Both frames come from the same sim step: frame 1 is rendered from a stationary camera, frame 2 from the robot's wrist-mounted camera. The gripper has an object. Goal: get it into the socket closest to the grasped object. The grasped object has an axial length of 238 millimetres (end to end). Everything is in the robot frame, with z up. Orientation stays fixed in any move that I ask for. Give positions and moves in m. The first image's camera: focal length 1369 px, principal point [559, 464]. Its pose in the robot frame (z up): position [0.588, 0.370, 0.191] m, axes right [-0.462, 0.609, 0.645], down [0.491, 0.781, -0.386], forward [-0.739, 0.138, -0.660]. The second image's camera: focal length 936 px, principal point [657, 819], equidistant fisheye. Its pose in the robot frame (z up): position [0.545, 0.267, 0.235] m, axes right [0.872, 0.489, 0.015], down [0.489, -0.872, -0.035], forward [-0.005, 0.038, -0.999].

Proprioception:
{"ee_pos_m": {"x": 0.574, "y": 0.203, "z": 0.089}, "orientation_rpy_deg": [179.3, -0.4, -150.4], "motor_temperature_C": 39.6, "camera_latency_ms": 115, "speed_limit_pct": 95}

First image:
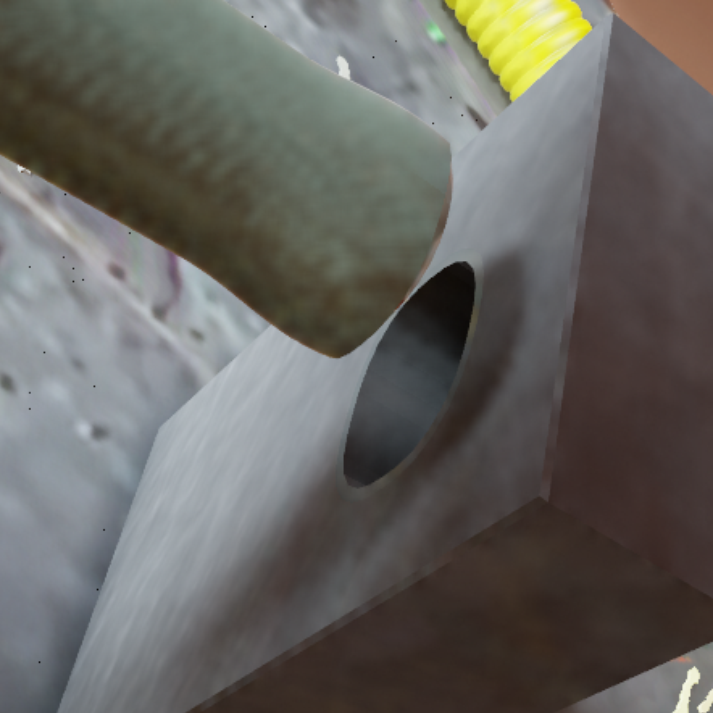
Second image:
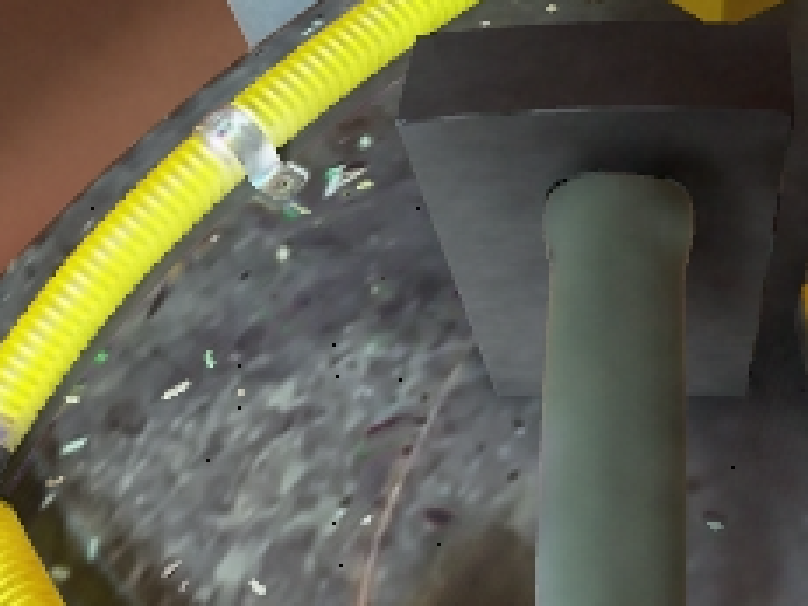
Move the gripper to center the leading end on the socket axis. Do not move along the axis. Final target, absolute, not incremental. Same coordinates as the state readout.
{"x": 0.573, "y": 0.202, "z": 0.074}
